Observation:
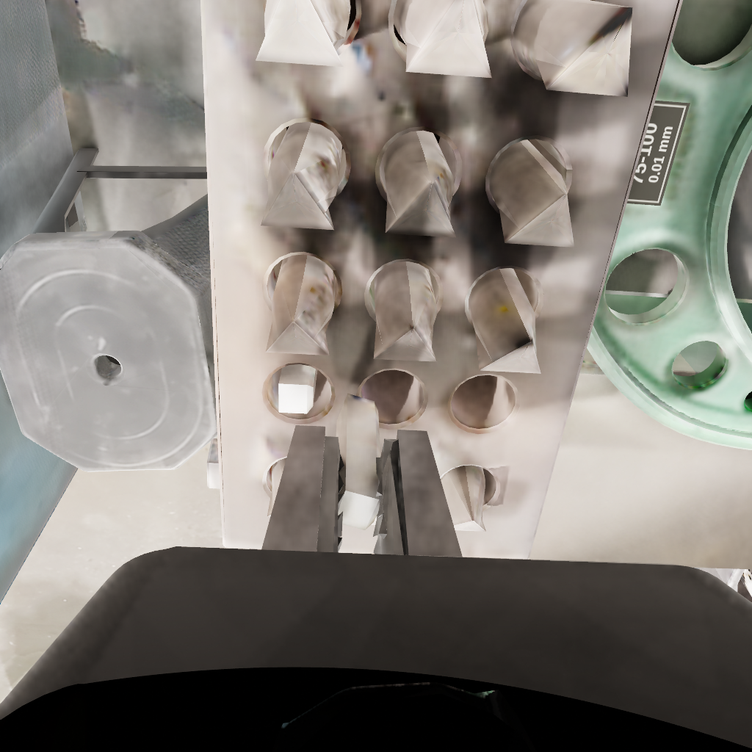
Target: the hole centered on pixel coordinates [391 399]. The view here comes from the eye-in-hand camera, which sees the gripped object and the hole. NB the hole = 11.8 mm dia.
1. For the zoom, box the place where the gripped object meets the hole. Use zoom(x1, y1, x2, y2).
zoom(250, 340, 440, 530)
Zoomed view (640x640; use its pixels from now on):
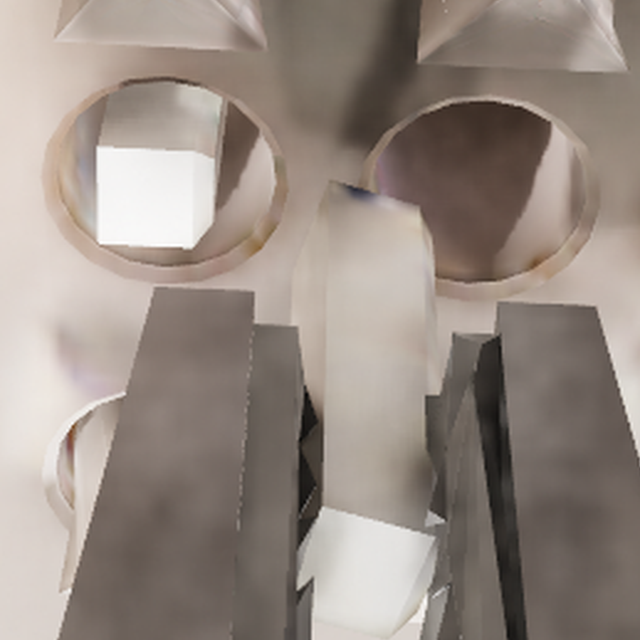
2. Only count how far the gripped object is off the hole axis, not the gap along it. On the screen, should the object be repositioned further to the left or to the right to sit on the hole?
It should be repositioned further to the right.
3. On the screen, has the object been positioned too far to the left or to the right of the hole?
It has been positioned too far to the left.
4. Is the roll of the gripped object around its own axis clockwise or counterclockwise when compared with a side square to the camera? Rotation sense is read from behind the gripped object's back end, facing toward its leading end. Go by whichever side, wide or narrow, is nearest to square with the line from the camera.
Clockwise
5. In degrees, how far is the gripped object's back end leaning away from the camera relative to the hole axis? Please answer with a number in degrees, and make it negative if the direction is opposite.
-1
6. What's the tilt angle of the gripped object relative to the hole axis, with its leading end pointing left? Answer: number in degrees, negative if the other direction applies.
1
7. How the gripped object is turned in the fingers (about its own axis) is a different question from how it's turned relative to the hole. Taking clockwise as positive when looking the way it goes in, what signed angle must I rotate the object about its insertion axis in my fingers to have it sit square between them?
-16°
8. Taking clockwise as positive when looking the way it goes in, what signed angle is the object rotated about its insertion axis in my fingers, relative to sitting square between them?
16°
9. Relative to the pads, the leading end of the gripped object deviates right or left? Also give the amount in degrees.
0°
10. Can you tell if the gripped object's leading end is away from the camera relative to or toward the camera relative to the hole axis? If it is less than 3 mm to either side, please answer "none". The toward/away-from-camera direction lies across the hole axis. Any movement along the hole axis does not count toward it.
none
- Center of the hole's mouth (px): (478, 201)
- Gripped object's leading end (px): (365, 241)
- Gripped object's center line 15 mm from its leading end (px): (365, 412)
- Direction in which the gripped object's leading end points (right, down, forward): [-0.02, -0.49, 0.87]
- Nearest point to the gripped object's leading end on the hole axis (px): (481, 241)
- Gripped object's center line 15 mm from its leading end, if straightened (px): (363, 418)
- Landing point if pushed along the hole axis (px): (365, 201)
